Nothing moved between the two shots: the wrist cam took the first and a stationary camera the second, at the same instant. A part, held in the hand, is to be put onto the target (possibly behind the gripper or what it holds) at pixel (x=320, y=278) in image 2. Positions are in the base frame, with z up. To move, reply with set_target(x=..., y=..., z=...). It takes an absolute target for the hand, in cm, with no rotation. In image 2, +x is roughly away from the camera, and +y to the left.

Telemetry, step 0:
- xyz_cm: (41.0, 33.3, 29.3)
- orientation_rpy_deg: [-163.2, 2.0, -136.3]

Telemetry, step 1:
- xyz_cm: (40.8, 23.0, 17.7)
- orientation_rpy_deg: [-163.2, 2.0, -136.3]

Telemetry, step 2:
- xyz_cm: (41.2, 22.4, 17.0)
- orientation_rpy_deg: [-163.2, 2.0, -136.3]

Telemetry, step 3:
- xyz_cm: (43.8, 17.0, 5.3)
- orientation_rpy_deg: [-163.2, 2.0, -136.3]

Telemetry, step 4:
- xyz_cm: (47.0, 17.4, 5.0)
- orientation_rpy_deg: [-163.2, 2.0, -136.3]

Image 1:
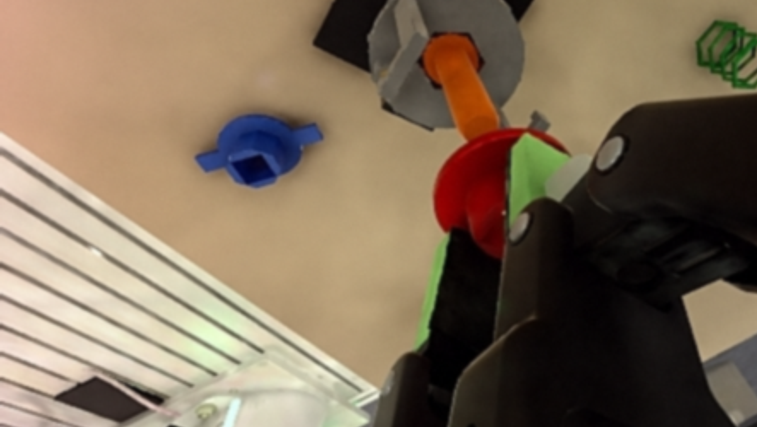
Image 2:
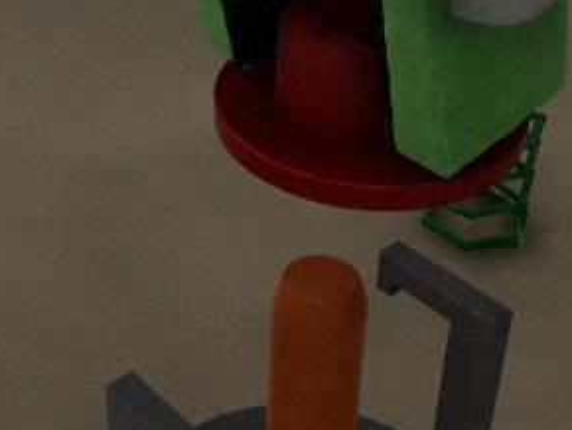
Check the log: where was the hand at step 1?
(40.8, 23.0, 17.7)
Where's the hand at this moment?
(47.0, 17.4, 5.0)
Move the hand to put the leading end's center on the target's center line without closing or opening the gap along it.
set_target(x=46.9, y=17.9, z=5.0)
